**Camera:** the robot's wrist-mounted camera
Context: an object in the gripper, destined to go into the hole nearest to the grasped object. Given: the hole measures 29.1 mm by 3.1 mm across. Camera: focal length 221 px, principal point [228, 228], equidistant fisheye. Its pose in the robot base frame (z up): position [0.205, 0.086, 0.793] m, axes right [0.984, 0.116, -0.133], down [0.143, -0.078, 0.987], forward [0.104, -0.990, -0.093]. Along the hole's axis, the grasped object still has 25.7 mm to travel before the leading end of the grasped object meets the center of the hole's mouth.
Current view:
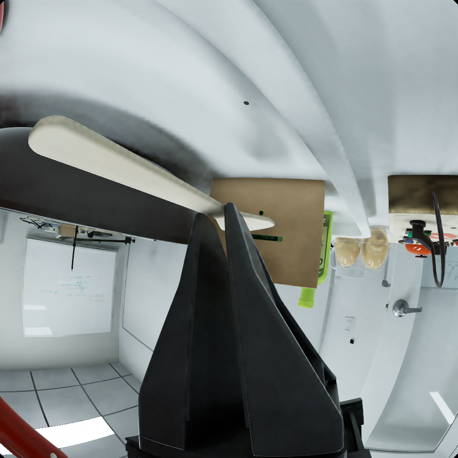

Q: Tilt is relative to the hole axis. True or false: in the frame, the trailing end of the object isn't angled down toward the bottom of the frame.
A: False

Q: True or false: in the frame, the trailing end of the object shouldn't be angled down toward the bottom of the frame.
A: True

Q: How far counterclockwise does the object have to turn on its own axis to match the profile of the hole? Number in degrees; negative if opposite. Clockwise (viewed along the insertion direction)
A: -13

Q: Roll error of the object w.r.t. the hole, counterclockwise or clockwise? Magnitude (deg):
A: counterclockwise, 13°

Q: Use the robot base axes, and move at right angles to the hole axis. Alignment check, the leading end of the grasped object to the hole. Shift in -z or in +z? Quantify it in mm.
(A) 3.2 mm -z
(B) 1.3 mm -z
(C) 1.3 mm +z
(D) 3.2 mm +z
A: D

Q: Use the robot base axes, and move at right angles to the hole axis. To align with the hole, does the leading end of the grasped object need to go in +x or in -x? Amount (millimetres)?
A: -x, 2.6 mm

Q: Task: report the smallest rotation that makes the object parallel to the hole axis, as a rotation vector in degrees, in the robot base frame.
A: [-1, -1, 1]

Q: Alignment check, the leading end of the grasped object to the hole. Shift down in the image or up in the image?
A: down

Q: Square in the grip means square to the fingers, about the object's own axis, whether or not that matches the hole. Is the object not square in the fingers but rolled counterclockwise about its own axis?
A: no
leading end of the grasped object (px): [254, 228]
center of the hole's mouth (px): [258, 237]
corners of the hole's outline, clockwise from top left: [240, 233], [277, 236], [277, 240], [240, 237]
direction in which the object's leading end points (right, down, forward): [0.34, 0.11, 0.93]
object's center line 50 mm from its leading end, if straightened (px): [226, 212]
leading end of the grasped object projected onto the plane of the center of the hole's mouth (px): [263, 233]
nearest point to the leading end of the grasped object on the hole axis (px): [249, 233]
